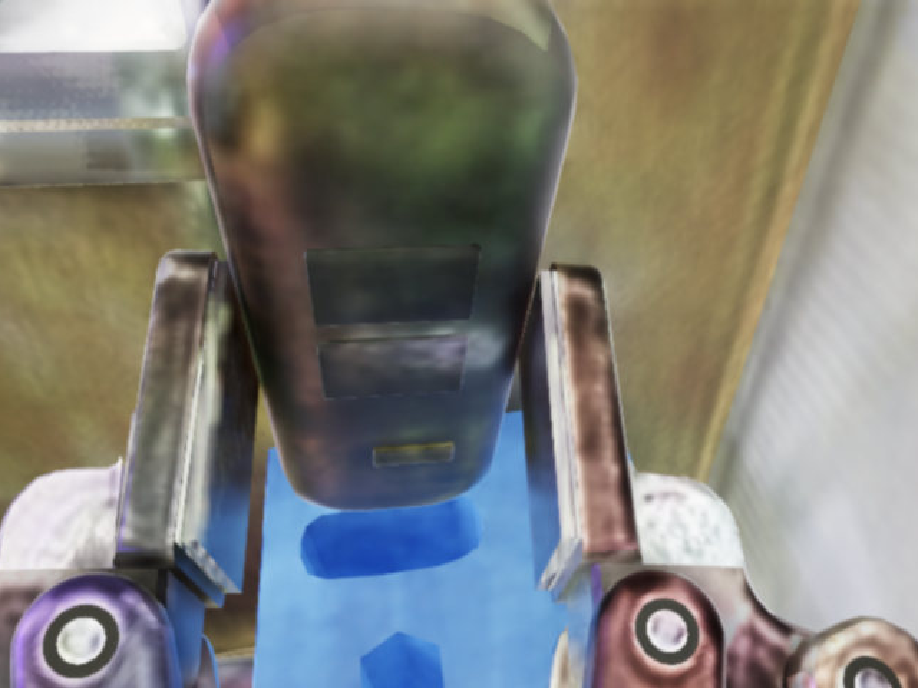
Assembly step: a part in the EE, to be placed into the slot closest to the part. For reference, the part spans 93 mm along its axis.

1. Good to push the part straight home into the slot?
No. Tilt the part's back end 6° left and 12° away from the camera, pivoting on its leading end. Shift the part 2.3 mm left and 9.5 mm away from the camera. Then push it straight in.
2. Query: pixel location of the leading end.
[390, 488]
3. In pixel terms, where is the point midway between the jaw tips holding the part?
[390, 295]
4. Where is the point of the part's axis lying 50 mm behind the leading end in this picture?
[388, 310]
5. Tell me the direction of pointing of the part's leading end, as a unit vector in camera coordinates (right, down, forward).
[-0.09, 0.54, 0.84]
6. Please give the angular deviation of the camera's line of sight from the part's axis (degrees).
27°
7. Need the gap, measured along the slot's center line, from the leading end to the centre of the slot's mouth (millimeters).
28.9 mm
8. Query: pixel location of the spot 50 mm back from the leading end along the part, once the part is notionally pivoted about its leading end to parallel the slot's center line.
[332, 264]
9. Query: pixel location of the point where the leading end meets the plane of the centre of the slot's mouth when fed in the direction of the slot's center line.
[411, 570]
